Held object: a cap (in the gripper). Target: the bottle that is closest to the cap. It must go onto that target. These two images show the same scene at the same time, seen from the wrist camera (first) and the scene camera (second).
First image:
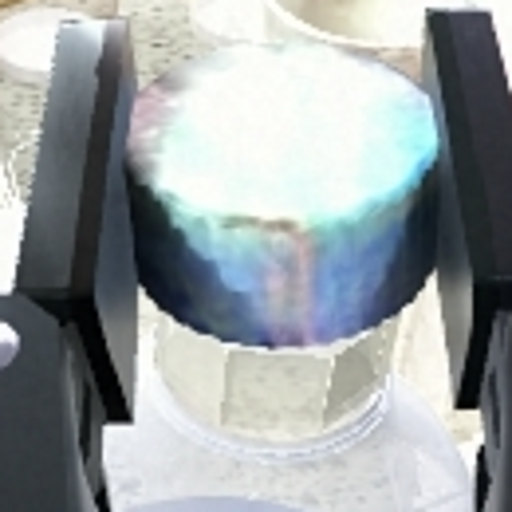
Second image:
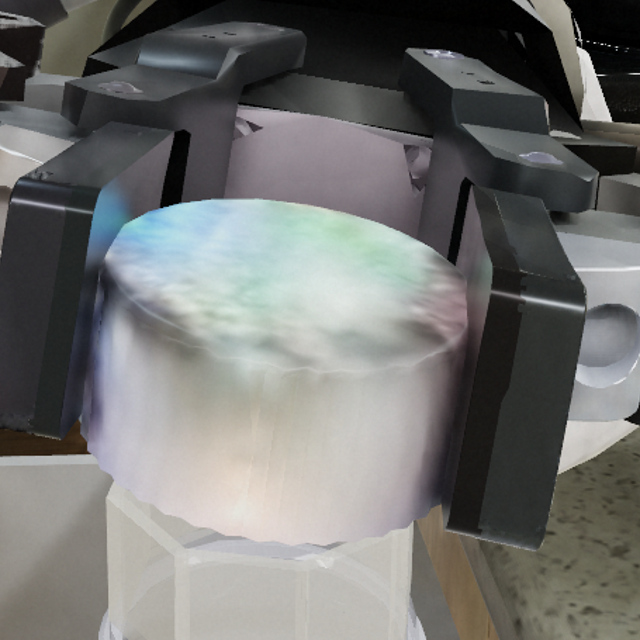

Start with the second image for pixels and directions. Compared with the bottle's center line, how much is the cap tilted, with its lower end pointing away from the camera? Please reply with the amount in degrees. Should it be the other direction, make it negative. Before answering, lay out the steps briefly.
If it were straight, the cap would be seen about 61° from end-on
It's seen about 60° from end-on
Its rear end leans 61 - 60 = 1° toward the camera, so its lower end points away from the camera
Answer: 1

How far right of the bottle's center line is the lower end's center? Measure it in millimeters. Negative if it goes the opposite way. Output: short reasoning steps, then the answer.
Lower end at (266,433), bottle at (262,480)
Gap along the axis ≈ 4.5 mm
Pushed straight on, it lands at (266,478)
Its miss has a component of 3.3 px right
Scale that way ≈ 11.17 px/mm
Offset = 3.3 / 11.17 = 0.3 mm
Answer: 0.3

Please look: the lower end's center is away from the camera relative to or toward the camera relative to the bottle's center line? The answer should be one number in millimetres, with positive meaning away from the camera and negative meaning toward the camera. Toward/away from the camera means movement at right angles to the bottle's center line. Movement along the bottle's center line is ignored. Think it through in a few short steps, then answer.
The second image: lower end at (266,433), bottle at (262,480)
The first image: lower end at (283,240), bottle at (281,268)
Let g be the gap along the axis, d the offset away from the second image's camera, and s the offset to the right in the second image
s ≈ 0.3 mm
In the second image it looks 4.1 mm out along the axis: 0.86 g + 0.51 d = 4.1
In the first image it looks 3.0 mm out along the axis: 0.74 g - 0.66 d - 0.15 s = 3.0
Solving: g = 4.5 mm, d = 0.4 mm
Answer: 0.4

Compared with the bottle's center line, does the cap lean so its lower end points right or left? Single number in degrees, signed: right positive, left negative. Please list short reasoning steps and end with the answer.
Lower end at (266,433)
10 mm back along its center line: (280,332)
If it were straight, that would be at (267,330)
The difference has a component of 13.3 px right
At about 11.5 px/mm, that's 13.3 / 11.5 = 1.2 mm
Its rear end leans asin(1.2 / 10) = 7° that way, so its lower end points left
Answer: -7
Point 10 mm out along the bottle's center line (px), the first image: (290,199)
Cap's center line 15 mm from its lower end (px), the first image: (280,128)
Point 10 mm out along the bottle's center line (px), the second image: (263,379)
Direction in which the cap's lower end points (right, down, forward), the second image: [-0.10, 0.95, 0.30]
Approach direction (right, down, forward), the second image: [0.01, 0.96, 0.27]
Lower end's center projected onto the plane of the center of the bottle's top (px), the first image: (279,270)
